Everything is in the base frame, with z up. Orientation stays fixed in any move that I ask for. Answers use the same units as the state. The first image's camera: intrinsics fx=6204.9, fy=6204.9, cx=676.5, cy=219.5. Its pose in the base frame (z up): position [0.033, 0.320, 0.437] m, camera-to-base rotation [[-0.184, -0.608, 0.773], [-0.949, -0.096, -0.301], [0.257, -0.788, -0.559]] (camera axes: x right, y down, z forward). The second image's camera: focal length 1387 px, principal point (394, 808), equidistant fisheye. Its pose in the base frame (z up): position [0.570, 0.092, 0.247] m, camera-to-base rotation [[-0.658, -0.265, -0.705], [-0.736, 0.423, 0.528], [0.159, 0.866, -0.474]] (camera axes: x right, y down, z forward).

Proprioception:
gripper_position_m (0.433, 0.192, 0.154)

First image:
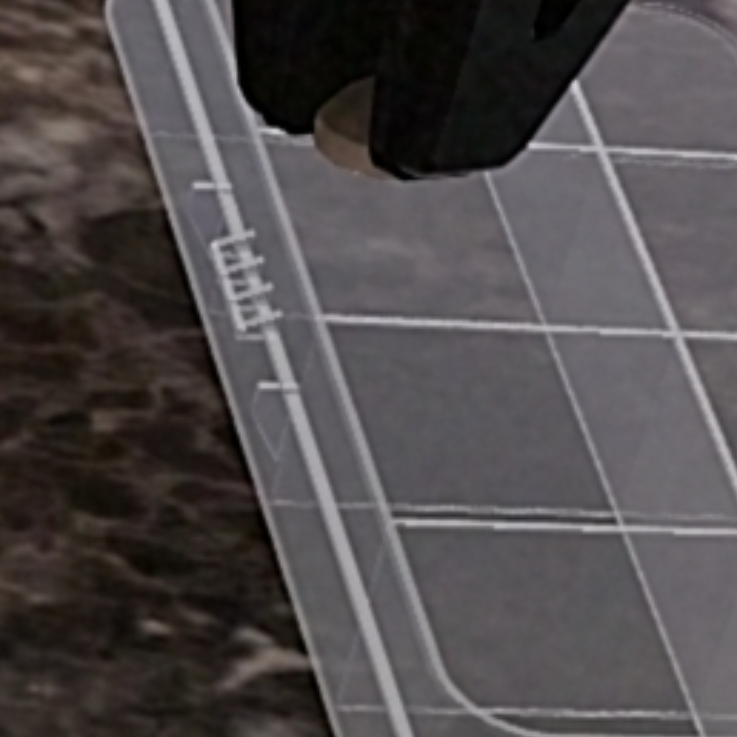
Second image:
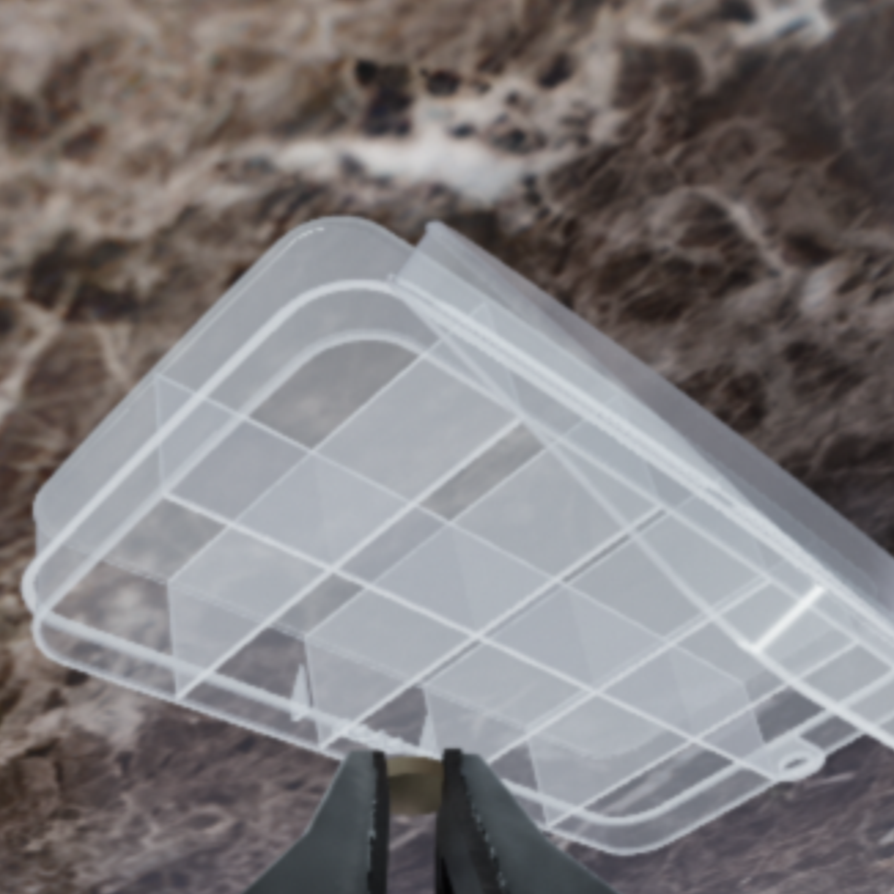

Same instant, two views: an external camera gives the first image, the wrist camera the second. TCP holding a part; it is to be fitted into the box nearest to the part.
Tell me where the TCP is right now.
(0.433, 0.192, 0.154)
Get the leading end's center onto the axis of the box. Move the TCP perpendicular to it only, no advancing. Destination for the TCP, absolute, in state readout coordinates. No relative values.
(0.430, 0.184, 0.154)
